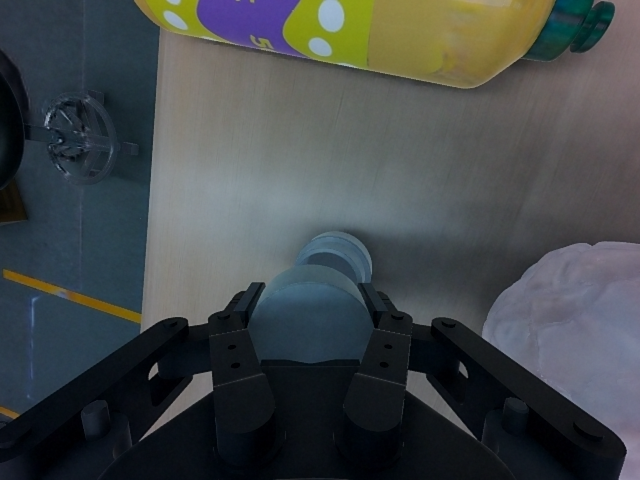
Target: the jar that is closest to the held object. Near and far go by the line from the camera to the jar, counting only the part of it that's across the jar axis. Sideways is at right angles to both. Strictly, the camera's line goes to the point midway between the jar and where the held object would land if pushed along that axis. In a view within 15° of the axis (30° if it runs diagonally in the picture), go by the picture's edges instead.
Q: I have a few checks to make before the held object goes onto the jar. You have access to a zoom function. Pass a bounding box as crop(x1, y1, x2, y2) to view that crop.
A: crop(220, 210, 410, 400)
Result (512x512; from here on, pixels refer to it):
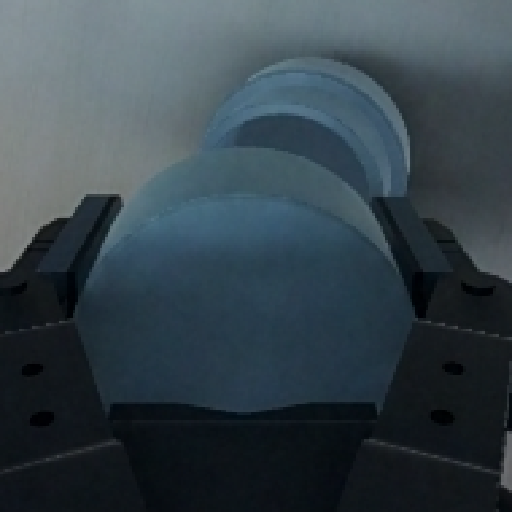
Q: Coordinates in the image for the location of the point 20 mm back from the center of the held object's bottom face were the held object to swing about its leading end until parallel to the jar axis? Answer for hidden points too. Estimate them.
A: (213, 344)
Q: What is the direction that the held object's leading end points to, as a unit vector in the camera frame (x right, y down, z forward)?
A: [-0.02, -0.21, 0.98]
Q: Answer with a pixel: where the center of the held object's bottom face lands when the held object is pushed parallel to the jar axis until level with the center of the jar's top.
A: (282, 222)
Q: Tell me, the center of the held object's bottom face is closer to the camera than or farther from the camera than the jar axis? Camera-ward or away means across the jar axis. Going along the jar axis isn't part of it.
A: Farther
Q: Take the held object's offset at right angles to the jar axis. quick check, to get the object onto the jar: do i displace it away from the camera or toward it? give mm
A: toward the camera, 5.2 mm
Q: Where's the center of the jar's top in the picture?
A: (284, 198)
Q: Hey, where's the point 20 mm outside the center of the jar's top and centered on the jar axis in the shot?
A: (263, 232)
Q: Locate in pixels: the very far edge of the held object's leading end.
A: (181, 404)
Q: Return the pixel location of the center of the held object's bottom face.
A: (246, 287)
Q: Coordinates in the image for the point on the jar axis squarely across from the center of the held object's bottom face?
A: (248, 258)
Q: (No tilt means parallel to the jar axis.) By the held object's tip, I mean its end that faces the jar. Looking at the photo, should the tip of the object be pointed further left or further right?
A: It should be pointed further right.
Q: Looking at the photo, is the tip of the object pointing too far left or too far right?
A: It's pointing too far left.
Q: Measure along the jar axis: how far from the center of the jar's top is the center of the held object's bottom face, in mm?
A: 32.3 mm
